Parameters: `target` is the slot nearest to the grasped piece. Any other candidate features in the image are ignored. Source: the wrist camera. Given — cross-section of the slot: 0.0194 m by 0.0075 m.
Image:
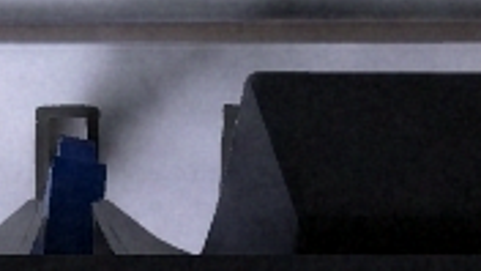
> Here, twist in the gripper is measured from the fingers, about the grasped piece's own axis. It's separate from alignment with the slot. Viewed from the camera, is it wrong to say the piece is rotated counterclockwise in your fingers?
Yes

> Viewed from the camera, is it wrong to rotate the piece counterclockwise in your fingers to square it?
No

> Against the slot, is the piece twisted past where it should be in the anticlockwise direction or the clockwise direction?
clockwise

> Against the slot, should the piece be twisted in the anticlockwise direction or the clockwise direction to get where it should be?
anticlockwise

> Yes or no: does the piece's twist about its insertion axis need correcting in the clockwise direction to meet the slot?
No

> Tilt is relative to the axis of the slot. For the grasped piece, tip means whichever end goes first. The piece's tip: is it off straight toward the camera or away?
Away, by 4°.
